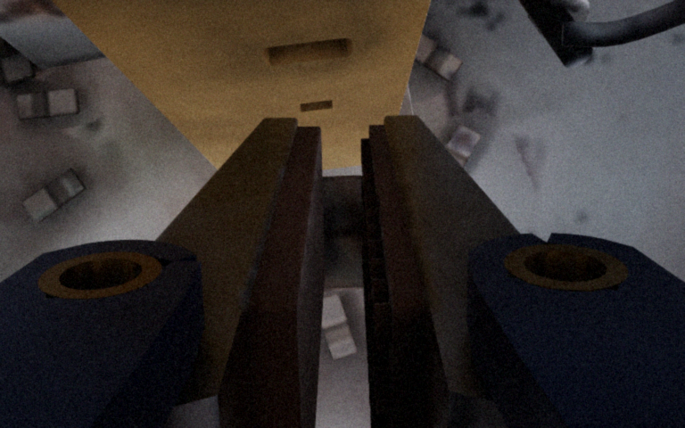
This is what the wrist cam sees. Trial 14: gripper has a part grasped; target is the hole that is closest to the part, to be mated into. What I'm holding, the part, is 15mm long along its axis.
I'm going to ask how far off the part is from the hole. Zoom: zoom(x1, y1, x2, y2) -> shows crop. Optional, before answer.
zoom(80, 0, 490, 410)
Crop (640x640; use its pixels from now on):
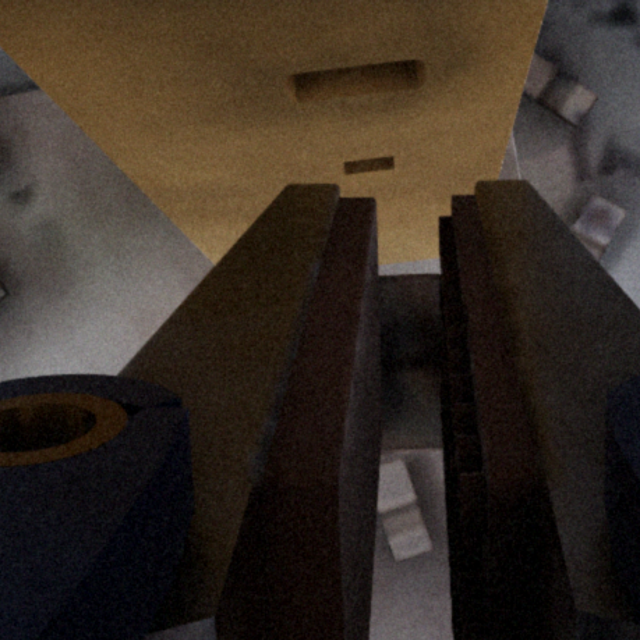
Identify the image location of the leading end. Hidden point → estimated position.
x=405, y=275
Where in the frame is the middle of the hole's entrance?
x=355, y=81
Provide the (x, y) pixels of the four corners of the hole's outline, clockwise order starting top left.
x=279, y=75, x=427, y=57, x=426, y=87, x=289, y=104
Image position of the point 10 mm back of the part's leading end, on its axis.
x=410, y=389
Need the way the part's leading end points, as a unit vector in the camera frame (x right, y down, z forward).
[-0.04, -0.99, 0.13]
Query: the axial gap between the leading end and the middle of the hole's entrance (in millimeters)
17.0 mm
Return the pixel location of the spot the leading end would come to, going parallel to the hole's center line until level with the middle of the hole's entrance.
x=382, y=89
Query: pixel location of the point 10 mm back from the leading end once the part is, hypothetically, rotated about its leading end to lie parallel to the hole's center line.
x=420, y=389
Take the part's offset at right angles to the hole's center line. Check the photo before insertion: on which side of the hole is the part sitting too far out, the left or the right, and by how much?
The right, 2.3 mm
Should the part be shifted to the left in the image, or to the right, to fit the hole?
It should be shifted to the left.
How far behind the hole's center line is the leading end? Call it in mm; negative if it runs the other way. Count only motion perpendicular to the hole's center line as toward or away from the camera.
2.9
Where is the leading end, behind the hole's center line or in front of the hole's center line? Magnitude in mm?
behind, 2.9 mm
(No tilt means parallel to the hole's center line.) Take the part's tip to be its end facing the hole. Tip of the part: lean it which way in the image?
Left
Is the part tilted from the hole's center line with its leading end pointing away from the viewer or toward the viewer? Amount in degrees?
away, 1°
